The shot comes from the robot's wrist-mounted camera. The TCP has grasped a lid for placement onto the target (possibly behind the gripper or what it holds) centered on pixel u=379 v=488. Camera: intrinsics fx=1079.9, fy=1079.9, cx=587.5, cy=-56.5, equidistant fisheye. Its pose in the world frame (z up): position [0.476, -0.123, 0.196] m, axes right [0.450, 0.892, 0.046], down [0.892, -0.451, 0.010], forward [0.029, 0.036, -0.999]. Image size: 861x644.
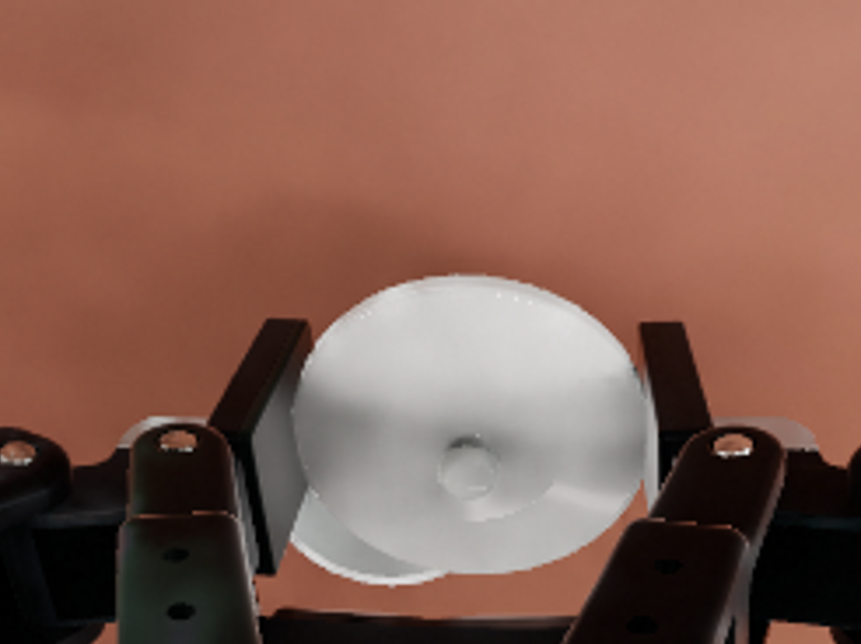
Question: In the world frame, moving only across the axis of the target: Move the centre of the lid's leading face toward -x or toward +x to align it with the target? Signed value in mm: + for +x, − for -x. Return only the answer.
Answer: +15.8
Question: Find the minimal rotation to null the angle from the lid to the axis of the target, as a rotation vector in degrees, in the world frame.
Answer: [-3, -8, 0]
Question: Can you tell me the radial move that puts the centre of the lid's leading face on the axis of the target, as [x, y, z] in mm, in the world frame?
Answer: [15.8, -29.2, 0.0]
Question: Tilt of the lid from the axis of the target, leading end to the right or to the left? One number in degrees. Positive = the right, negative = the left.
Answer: -3
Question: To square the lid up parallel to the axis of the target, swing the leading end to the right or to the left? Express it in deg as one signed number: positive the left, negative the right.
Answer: -3
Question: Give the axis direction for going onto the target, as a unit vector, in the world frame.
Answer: [0.00, 0.00, -1.00]
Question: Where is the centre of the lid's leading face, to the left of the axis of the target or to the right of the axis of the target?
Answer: Right
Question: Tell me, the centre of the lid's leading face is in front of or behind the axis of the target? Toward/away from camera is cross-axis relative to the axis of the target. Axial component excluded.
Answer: In front
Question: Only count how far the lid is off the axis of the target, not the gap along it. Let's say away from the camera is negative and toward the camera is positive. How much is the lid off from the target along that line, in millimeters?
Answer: +30.9 mm
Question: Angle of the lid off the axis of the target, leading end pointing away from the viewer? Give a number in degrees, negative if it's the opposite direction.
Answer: -8
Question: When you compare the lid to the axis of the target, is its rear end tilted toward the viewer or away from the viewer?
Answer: Away
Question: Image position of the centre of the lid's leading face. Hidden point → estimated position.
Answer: [471, 427]
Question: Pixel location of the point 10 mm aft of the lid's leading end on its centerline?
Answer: [469, 467]
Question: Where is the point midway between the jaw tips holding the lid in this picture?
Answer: [477, 378]
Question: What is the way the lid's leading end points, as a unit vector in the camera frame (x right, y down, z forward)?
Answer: [-0.06, -0.15, 0.99]
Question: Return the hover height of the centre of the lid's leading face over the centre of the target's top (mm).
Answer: 28.9 mm
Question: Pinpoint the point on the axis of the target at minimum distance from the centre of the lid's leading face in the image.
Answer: [355, 576]
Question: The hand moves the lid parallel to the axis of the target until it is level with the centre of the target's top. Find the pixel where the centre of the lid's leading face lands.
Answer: [481, 353]
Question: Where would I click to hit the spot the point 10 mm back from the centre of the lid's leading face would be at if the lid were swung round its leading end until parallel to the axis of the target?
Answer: [467, 459]
